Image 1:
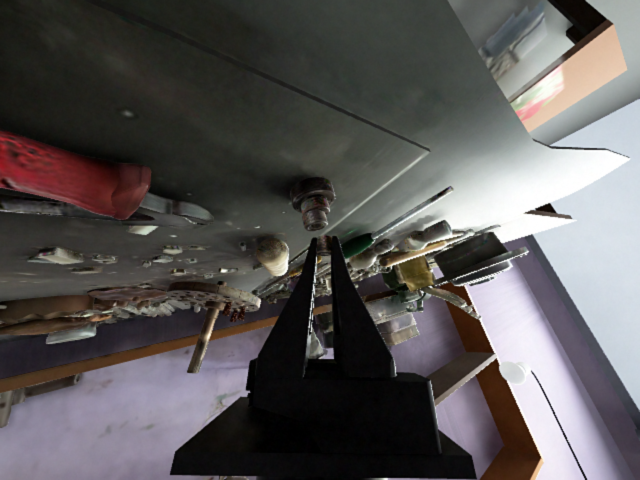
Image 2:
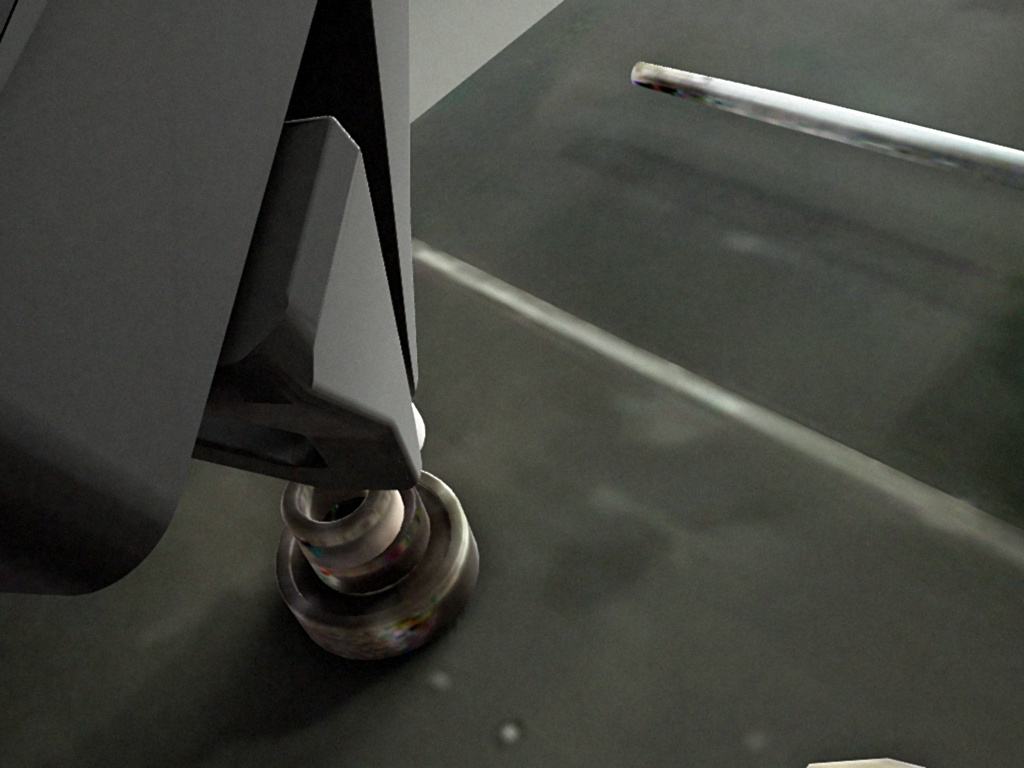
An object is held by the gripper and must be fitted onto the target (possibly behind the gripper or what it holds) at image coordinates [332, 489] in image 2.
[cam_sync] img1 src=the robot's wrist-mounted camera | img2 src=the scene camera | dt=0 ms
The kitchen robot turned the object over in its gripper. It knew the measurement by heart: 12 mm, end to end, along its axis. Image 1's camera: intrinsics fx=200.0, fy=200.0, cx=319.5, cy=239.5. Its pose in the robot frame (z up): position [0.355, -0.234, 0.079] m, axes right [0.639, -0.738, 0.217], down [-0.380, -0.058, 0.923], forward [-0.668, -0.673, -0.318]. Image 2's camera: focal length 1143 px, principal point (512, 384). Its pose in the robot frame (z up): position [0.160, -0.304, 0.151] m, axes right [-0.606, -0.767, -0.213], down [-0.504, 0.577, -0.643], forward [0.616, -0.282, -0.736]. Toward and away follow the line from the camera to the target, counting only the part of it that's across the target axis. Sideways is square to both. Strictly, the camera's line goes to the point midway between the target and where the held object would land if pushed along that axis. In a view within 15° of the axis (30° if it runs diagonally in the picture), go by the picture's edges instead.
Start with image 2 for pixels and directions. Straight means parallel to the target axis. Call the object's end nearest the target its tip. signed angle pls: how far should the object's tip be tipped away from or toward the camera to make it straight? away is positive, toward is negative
-12°
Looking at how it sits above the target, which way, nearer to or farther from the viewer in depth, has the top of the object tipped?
Toward the viewer
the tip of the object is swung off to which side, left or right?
right
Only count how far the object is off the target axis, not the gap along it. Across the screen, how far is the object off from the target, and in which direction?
10 mm to the right
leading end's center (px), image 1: (324, 237)
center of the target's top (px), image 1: (316, 226)
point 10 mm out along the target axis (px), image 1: (319, 240)
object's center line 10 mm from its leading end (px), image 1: (324, 251)
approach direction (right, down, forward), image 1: [-0.22, -0.92, 0.32]
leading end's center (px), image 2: (387, 440)
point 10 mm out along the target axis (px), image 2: (308, 446)
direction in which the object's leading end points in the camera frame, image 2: [0.22, 0.45, 0.87]
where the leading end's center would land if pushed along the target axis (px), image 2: (398, 464)
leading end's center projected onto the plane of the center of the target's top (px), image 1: (322, 230)
